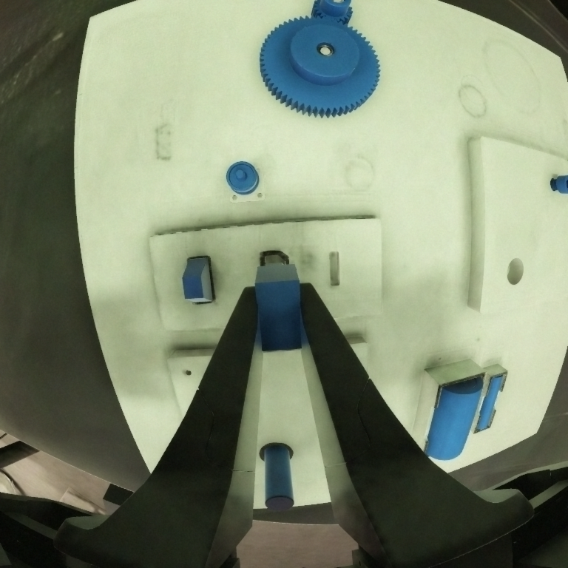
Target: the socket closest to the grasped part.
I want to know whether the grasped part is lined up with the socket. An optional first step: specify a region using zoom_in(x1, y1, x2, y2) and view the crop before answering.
zoom_in(210, 210, 340, 340)
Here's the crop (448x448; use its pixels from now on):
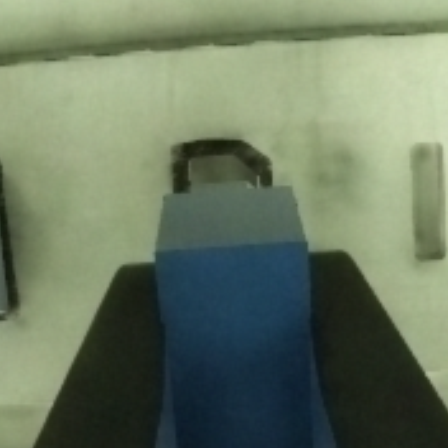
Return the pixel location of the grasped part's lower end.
[233, 258]
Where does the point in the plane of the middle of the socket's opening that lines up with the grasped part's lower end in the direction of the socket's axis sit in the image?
[225, 199]
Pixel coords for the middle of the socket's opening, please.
[227, 219]
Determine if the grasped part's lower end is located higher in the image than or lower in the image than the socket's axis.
higher
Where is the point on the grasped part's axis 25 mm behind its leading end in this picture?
[239, 361]
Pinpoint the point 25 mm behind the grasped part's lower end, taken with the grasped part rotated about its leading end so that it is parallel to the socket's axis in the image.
[243, 330]
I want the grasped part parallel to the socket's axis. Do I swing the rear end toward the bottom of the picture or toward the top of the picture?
up
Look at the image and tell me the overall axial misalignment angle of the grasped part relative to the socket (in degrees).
6°
